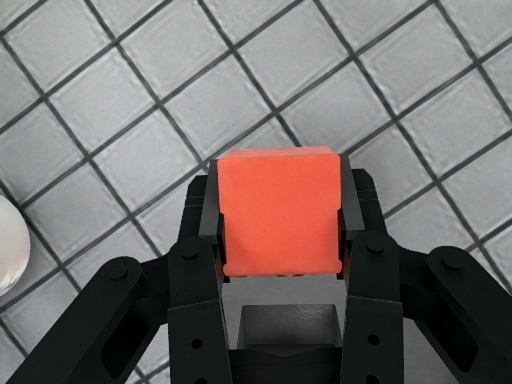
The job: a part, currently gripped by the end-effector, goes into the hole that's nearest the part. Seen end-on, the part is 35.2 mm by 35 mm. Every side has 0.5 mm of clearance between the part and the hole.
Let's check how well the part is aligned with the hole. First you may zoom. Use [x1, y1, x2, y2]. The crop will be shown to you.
[120, 50, 430, 360]
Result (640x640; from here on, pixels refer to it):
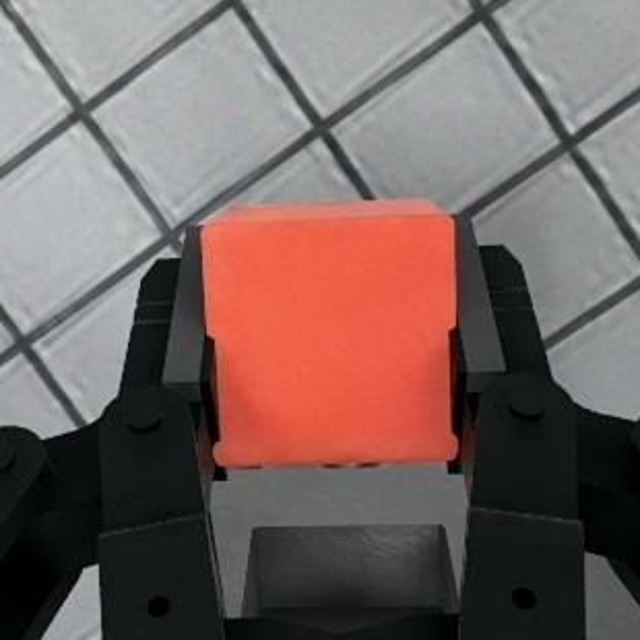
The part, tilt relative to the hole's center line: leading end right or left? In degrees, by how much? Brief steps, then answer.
Leading end at [334, 429]
30 mm back along its center line: [328, 244]
If it were straight, that would be at [329, 252]
The difference has a component of 1.4 px left
At about 6.53 px/mm, that's 1.4 / 6.53 = 0.2 mm
Its tail end leans asin(0.2 / 30) = 0° that way
Answer: 0°
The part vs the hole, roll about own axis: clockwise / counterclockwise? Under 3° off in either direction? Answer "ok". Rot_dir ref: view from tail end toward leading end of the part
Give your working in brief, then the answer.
Across its leading end, its midline runs from [226, 432] to [445, 427]
Matched to the hole, that would run from [226, 432] to [445, 427]
So it's rolled about 0°
Answer: ok
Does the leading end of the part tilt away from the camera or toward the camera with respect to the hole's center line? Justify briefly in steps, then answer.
If it were straight, the part would be seen about 62° from end-on
It's seen about 73° from end-on
Its tail end leans 73 - 62 = 11° away from the camera, so its leading end points toward the camera
Answer: Toward
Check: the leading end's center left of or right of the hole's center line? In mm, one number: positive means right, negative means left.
-1.7
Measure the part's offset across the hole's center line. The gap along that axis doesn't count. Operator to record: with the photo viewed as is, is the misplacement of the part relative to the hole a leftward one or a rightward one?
Leftward
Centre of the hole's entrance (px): [349, 585]
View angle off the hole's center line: 53°
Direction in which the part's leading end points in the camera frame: [0.04, 0.99, 0.16]
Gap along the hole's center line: 30.1 mm
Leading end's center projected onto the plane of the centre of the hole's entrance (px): [339, 585]
